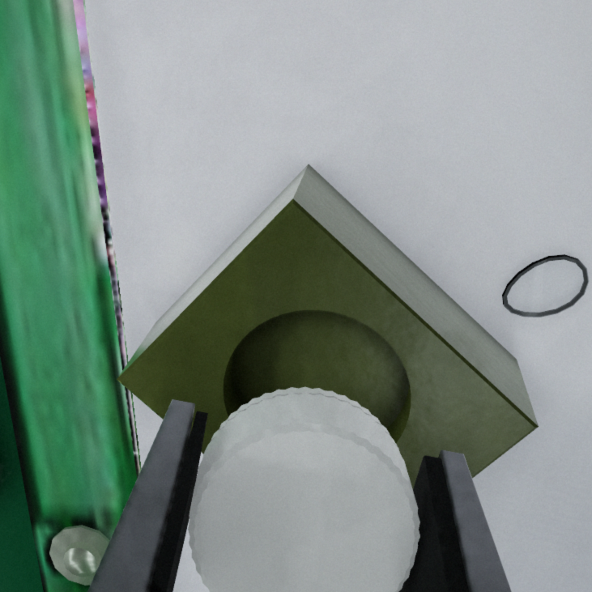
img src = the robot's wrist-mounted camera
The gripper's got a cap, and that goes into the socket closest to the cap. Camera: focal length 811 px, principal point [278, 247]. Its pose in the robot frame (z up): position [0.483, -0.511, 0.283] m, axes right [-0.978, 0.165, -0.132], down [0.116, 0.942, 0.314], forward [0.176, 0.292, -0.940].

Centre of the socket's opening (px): [315, 397]
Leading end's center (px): [301, 484]
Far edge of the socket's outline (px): [301, 476]
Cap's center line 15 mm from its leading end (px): [303, 525]
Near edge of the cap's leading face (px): [317, 387]
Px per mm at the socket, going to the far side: 3.9
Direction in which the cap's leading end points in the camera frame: [0.01, -0.16, 0.99]
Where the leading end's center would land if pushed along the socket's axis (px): [317, 396]
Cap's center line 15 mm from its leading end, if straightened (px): [292, 537]
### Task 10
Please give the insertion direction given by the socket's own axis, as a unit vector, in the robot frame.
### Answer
[0.00, 0.00, -1.00]
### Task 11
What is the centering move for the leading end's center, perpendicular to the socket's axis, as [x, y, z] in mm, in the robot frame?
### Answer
[0.4, 0.0, 0.0]
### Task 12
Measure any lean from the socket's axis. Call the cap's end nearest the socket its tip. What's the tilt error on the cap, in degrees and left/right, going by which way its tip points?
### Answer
6° left
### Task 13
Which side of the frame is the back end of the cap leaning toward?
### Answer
Right
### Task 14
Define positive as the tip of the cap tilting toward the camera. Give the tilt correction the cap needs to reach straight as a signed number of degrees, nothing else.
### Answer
10
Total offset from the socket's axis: 0 mm
